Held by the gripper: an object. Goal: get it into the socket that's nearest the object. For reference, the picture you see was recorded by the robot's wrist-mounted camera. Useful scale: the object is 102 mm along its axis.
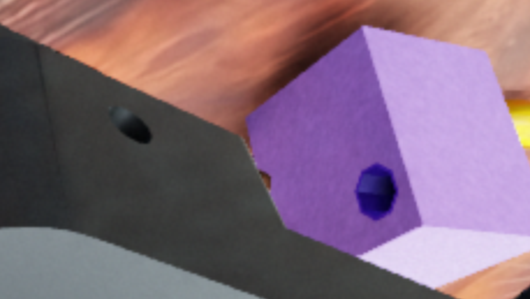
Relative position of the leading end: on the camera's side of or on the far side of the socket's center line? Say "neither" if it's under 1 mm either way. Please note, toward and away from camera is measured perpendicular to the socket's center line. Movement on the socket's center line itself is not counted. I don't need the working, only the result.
neither
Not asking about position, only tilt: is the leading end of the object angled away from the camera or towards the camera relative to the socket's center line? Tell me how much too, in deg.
towards, 2.9°
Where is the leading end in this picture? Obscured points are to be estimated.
[258, 190]
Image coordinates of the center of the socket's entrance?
[376, 191]
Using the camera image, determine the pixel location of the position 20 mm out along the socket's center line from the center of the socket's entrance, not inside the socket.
[296, 182]
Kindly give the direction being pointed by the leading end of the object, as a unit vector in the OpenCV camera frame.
[0.86, 0.41, 0.30]
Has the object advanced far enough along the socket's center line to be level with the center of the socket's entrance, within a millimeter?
no
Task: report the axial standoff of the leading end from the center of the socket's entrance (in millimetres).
28 mm
